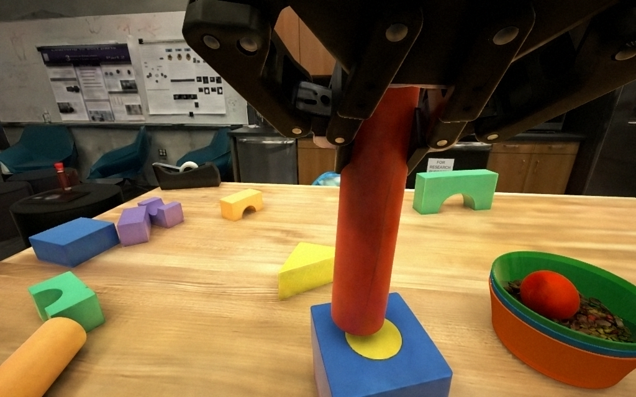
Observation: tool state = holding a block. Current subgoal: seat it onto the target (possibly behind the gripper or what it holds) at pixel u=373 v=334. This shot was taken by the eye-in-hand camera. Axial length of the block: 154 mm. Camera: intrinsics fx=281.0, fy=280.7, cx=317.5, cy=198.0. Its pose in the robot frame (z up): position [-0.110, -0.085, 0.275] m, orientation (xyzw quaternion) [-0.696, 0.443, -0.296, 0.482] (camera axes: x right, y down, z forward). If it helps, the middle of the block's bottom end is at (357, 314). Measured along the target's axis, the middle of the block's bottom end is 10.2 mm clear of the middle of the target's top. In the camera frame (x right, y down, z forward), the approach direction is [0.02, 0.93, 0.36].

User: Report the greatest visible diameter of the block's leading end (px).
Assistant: 54
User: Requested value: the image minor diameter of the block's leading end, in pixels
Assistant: 40
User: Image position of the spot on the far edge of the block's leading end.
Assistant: (359, 296)
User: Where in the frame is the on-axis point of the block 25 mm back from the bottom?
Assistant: (360, 286)
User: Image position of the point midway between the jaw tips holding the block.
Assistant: (370, 160)
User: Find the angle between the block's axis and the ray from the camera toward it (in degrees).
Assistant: 45.3
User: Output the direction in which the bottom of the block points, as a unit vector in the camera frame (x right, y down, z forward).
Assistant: [-0.04, 0.92, 0.39]
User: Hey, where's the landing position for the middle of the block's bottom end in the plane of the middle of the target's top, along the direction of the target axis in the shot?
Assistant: (356, 325)
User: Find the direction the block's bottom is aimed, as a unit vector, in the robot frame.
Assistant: [0.01, 0.06, -1.00]
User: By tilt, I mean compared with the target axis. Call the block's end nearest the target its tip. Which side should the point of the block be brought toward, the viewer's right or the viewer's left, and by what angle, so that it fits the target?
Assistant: The viewer's right, 3.2°
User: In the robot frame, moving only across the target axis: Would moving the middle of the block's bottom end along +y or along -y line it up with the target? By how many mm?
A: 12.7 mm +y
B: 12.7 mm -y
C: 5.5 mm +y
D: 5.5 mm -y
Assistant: B
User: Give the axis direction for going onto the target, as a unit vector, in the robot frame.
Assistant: [0.00, 0.00, -1.00]
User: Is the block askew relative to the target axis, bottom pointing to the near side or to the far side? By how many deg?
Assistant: 1.4° to the far side
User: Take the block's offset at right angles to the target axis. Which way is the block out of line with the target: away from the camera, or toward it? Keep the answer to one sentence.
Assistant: It is out of line away from the camera.
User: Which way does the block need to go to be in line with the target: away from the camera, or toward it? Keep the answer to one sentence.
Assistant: It needs to go toward the camera.
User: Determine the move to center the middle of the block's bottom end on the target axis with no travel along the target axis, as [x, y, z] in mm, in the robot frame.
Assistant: [-2.4, -12.7, 0.0]
